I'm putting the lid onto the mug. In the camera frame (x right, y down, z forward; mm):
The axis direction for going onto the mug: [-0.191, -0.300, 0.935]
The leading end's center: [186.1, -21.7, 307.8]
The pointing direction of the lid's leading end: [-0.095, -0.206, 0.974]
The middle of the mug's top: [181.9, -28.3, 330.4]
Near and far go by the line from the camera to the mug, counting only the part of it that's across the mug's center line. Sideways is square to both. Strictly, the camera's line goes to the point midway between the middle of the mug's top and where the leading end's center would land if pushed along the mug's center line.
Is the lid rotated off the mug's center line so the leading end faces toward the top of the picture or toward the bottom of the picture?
down

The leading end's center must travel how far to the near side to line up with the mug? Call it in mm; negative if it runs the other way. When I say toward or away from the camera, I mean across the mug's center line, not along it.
-1

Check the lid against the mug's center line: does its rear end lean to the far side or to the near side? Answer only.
near side
